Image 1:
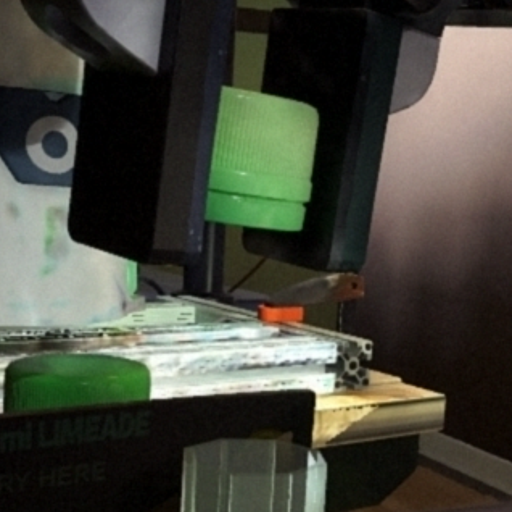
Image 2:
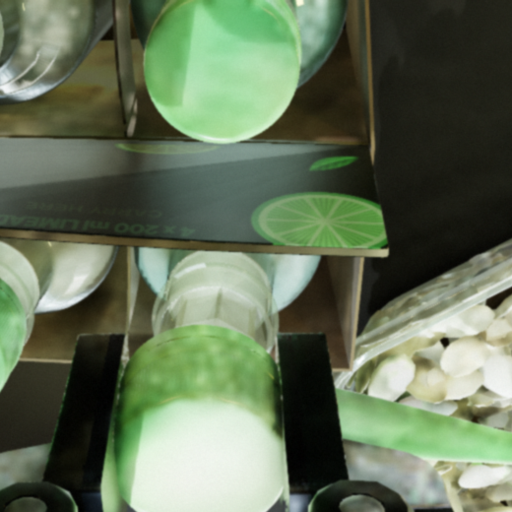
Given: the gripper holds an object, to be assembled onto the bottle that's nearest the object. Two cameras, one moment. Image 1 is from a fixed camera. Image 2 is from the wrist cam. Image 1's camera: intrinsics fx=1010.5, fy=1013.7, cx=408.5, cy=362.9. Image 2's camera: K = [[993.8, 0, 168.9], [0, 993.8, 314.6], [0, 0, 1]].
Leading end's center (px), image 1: (216, 216)
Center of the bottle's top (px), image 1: (254, 456)
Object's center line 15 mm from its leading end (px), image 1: (230, 112)
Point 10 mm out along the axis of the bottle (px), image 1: (258, 386)
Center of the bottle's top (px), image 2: (209, 367)
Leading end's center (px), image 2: (201, 394)
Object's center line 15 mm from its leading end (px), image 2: (200, 456)
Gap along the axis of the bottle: 32.6 mm
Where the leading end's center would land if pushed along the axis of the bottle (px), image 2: (214, 302)
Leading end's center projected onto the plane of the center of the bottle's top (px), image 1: (206, 434)

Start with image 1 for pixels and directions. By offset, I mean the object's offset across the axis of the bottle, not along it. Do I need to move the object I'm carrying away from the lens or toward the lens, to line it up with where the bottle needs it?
I need to move it toward the lens.

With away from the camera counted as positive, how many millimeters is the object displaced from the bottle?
11.4 mm

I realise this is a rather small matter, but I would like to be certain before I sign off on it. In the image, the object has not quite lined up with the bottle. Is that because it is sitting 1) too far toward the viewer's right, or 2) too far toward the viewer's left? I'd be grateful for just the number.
2

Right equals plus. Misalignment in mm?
-7.1 mm
